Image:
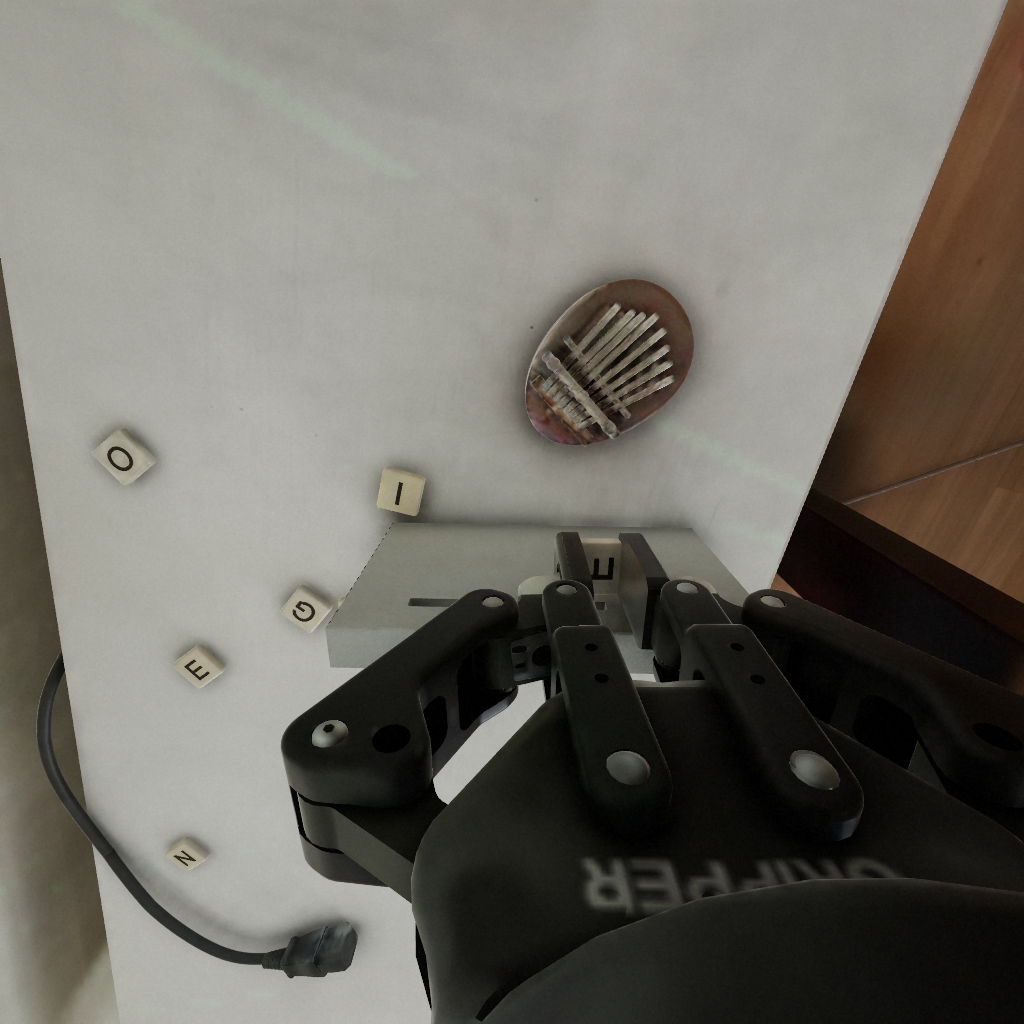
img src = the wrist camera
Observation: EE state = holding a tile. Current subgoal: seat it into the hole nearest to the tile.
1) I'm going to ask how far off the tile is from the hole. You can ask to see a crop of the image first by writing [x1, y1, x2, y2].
[500, 460, 670, 630]
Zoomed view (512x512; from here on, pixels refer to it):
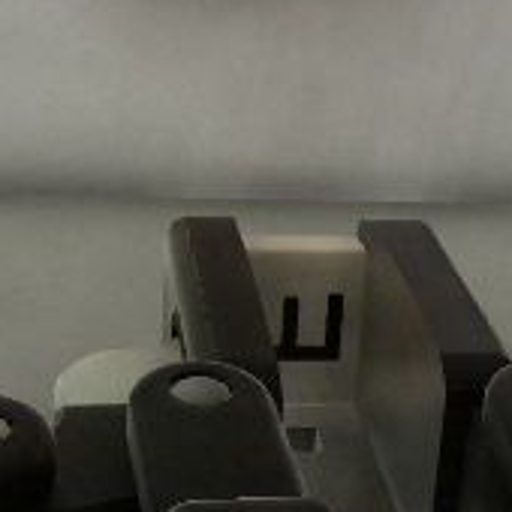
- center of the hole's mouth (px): (233, 437)
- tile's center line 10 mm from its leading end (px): (287, 319)
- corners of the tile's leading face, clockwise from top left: (196, 388), (362, 389), (371, 409), (200, 408)
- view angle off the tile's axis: 62°
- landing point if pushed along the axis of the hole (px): (280, 425)
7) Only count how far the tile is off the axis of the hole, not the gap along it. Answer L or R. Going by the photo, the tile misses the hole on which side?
R
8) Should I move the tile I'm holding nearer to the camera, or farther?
I should move it nearer.
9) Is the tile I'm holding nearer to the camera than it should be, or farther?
It's farther than it should be.
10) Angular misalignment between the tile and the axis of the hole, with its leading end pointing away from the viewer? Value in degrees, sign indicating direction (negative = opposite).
-1
